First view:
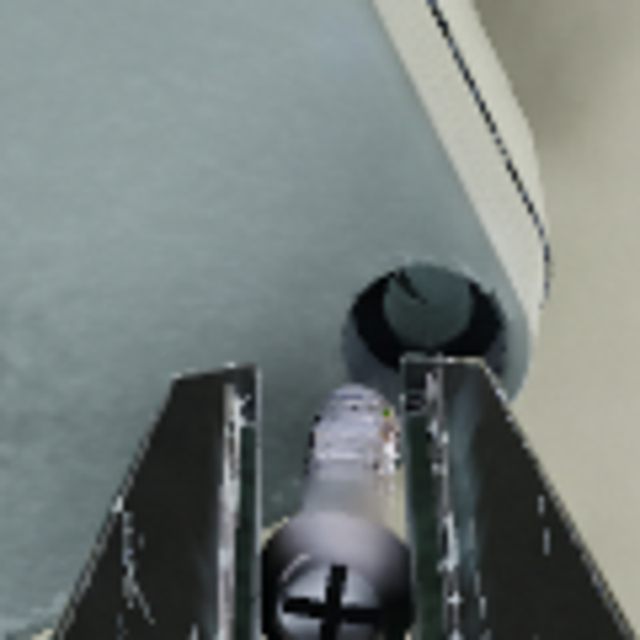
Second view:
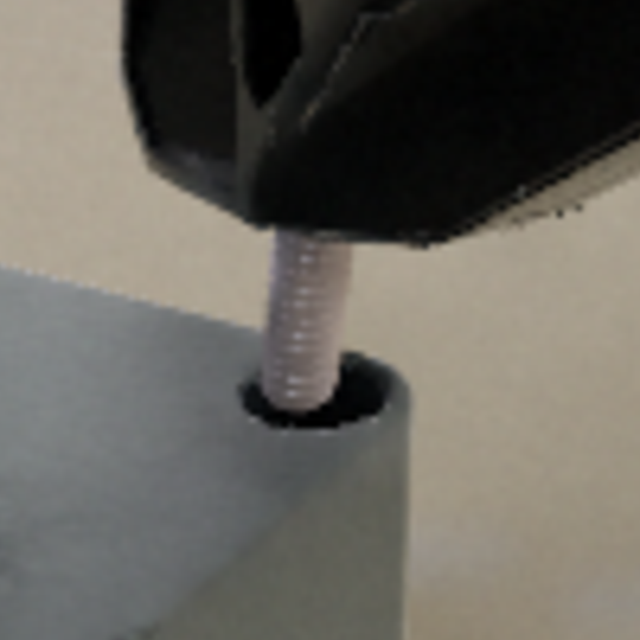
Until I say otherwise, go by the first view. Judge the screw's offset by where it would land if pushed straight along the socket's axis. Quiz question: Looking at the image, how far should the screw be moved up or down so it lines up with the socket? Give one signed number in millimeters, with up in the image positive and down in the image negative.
+3.2 mm
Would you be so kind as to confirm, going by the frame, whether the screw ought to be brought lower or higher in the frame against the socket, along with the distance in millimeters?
Higher, 3.2 mm
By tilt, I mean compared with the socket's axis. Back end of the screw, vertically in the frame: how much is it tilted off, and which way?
5°, down
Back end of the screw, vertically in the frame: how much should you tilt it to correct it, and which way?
5°, up
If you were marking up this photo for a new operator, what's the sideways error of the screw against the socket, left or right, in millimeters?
Left, 3.2 mm
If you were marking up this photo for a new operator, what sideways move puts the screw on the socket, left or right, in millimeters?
Right, 3.2 mm
